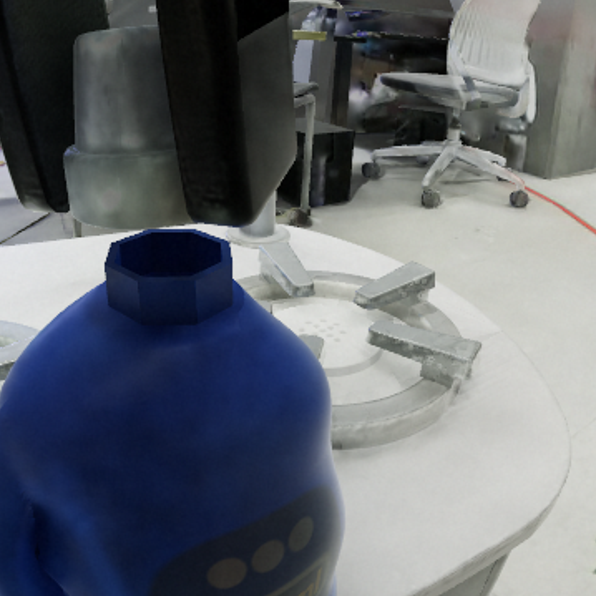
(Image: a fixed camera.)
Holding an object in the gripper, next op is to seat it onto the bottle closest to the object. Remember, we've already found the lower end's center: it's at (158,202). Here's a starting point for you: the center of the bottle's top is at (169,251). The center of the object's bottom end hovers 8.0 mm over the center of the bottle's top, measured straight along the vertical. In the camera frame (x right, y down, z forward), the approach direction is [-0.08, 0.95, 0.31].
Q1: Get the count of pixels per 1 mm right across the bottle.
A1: 6.8
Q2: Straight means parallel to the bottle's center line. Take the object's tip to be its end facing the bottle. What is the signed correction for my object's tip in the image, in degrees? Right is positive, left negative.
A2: -5°
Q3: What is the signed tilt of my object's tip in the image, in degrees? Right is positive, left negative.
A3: 5°
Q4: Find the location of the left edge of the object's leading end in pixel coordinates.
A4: (71,212)
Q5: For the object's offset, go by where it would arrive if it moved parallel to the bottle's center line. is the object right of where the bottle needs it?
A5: no
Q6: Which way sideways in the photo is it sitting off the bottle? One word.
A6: left
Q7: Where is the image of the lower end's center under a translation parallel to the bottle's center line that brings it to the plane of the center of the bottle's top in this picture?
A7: (160,255)
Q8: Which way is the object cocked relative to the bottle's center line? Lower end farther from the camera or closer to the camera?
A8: Closer
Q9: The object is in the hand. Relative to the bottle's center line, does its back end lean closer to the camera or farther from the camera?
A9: Farther
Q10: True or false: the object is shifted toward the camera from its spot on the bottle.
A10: True
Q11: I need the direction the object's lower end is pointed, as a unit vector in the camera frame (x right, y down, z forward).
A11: [0.02, 0.96, 0.29]
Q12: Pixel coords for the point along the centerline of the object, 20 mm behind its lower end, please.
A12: (145,56)
